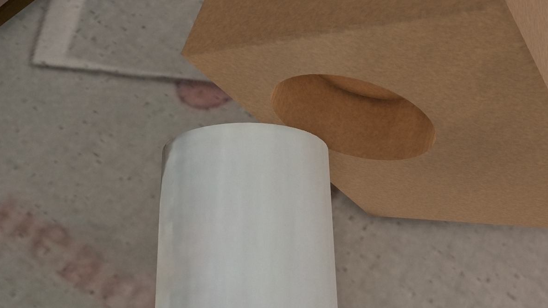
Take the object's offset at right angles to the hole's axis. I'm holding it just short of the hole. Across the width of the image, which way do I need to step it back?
To the right.
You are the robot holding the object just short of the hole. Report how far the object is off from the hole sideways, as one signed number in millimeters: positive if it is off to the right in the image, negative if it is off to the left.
-23.3 mm
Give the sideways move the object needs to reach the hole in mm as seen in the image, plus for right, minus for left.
+23.3 mm
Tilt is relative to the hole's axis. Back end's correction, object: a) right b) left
b
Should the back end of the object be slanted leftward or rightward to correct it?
It should be slanted leftward.
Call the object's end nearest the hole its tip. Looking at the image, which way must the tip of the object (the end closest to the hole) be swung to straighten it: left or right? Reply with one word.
right
